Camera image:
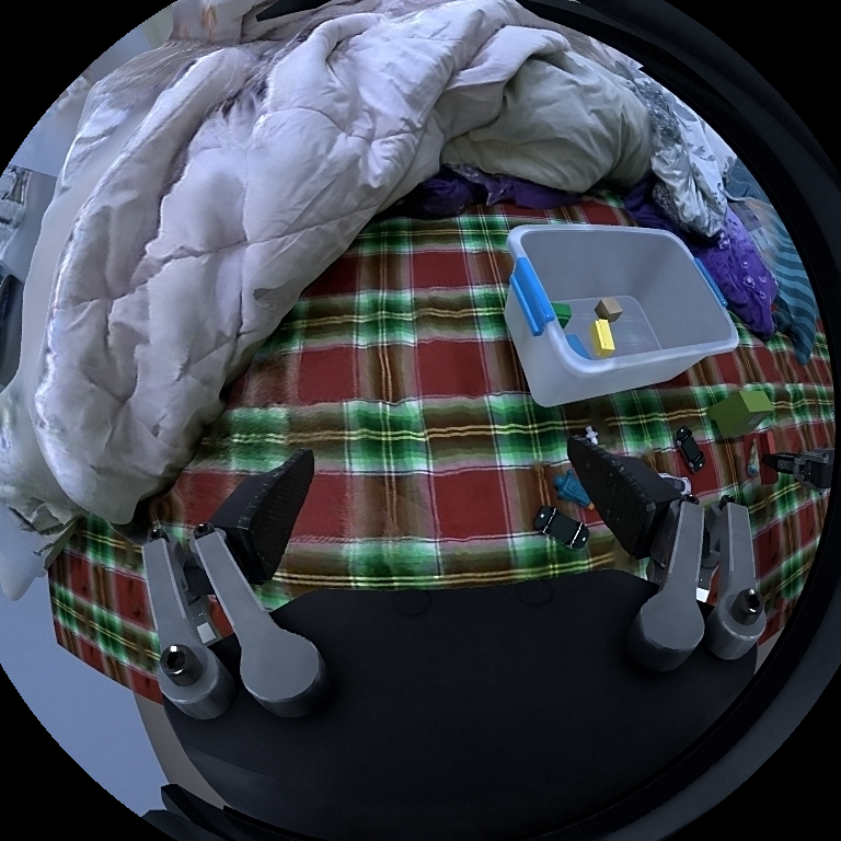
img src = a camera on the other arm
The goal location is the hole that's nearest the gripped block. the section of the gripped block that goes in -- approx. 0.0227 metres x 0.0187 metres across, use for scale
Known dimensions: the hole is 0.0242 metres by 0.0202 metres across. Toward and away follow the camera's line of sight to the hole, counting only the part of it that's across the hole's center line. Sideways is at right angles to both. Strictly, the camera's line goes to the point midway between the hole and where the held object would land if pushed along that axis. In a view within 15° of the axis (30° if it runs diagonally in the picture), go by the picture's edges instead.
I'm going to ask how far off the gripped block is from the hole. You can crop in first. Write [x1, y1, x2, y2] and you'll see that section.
[700, 390, 830, 520]
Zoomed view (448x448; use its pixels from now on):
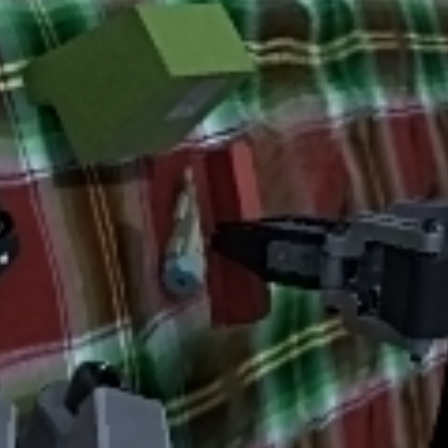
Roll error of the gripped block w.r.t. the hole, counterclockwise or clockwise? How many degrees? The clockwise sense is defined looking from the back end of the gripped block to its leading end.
Can't tell exactly from this view: probably between 12.0° clockwise and 22.0° counterclockwise. A closer look or another angle would help.
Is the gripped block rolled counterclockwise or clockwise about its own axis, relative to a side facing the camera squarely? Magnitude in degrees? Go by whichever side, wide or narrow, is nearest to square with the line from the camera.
Hard to tell from this view: somewhere between 0.0° and 34.0° counterclockwise. A closer look or another angle would help.
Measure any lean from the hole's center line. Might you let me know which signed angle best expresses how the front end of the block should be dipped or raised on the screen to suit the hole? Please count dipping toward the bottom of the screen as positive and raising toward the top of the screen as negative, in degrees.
+16.2°
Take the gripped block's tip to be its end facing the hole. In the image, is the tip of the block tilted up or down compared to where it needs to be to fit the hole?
up
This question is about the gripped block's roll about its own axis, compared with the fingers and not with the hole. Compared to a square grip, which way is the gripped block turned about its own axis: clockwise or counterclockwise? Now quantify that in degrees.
Hard to tell from this view: somewhere between 26.0° clockwise and 7.0° counterclockwise. A closer look or another angle would help.
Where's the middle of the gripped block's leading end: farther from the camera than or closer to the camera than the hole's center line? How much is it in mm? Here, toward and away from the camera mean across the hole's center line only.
Can't tell exactly from this view: somewhere between 11.0 mm closer and 12.0 mm farther. I'd look again from closer, or from another side.
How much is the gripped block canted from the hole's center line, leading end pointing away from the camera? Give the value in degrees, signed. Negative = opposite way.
-10.3
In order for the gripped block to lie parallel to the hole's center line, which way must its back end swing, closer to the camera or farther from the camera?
Closer
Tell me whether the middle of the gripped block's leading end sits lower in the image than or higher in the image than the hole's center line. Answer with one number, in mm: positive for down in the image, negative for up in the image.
-0.2
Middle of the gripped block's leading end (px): (219, 148)
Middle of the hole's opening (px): (196, 99)
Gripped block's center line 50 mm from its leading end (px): (239, 278)
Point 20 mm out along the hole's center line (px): (216, 143)
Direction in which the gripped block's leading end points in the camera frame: [-0.05, -0.97, 0.25]
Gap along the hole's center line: 23.2 mm
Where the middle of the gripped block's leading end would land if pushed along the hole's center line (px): (195, 97)
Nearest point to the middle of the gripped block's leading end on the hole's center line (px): (220, 150)
